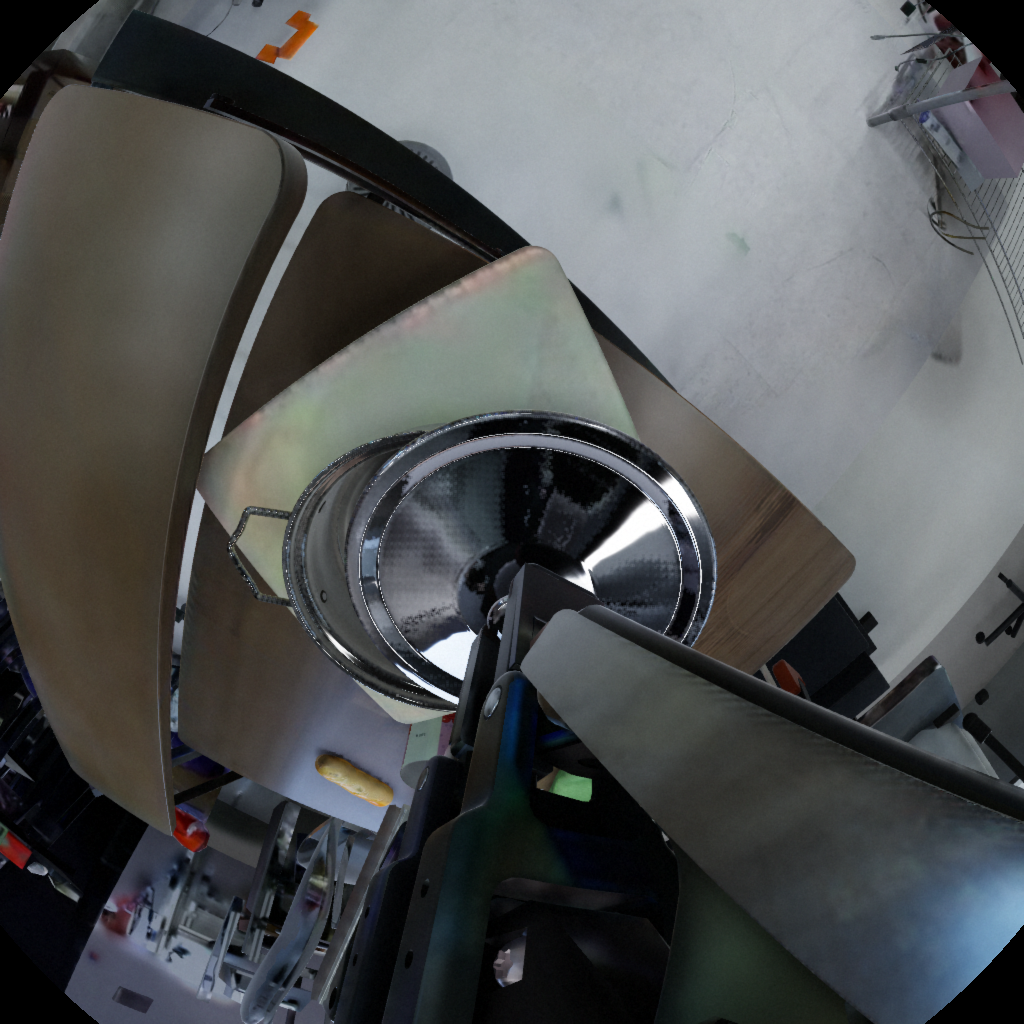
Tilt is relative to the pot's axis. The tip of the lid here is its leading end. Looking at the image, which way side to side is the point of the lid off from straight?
Right

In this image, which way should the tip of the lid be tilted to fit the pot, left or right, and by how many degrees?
Left, 5 degrees

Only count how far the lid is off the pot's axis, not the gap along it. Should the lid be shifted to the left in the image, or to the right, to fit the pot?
It should be shifted to the left.

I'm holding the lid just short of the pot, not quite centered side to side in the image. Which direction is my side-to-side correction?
Leftward.

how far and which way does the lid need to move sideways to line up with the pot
21.5 mm left

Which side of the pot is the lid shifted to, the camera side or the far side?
The camera side, 9.3 mm.

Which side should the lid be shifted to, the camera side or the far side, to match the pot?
The far side, 9.3 mm.
